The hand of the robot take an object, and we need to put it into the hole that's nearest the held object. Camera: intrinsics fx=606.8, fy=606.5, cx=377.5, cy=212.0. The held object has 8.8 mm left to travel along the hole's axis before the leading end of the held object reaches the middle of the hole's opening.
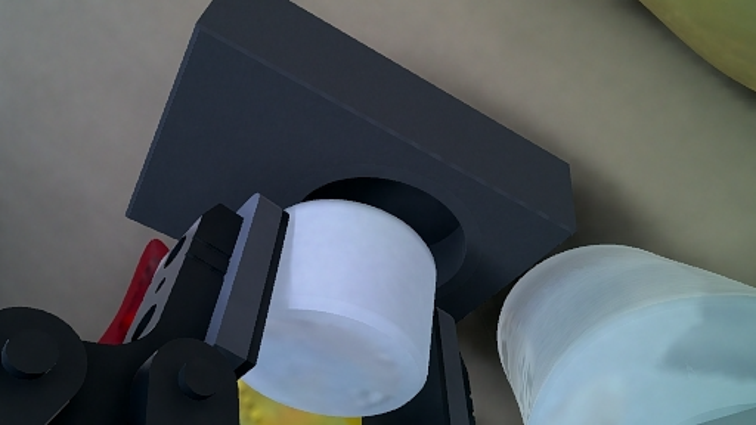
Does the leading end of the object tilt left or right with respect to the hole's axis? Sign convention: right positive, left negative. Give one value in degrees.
-0.1
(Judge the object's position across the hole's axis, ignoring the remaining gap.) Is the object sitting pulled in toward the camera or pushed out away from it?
Pulled in toward the camera, 2 mm.
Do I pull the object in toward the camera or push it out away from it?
Push it out away from the camera, 2 mm.
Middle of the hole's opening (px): (377, 243)
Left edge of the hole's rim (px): (290, 224)
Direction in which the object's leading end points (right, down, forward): [0.14, -0.70, 0.70]
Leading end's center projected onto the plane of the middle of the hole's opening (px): (353, 231)
